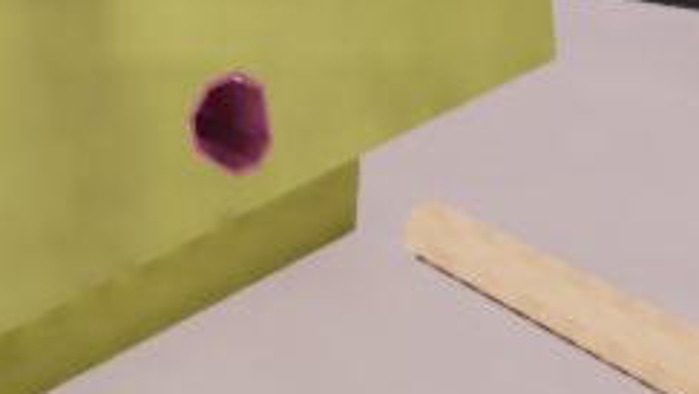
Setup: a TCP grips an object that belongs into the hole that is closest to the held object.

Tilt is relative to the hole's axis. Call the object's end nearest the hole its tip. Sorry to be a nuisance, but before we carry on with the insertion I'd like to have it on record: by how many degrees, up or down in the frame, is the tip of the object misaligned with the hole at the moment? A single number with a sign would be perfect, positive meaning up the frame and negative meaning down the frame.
+4°
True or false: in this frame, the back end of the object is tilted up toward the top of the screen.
False
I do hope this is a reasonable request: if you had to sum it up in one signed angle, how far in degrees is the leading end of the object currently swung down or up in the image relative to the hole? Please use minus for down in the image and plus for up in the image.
+4°
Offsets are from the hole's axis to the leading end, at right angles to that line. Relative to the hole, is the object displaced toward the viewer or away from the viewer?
Away from the viewer
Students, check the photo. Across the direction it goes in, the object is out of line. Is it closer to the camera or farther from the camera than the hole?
Farther
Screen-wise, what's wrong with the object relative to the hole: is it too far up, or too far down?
It's too far down on the screen.
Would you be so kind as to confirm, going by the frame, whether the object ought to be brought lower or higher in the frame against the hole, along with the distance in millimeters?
Higher, 1.8 mm
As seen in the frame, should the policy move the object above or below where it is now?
Above
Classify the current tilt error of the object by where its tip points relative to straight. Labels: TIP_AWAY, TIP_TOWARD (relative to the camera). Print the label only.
TIP_TOWARD
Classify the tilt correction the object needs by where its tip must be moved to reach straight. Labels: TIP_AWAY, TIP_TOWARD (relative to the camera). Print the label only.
TIP_AWAY
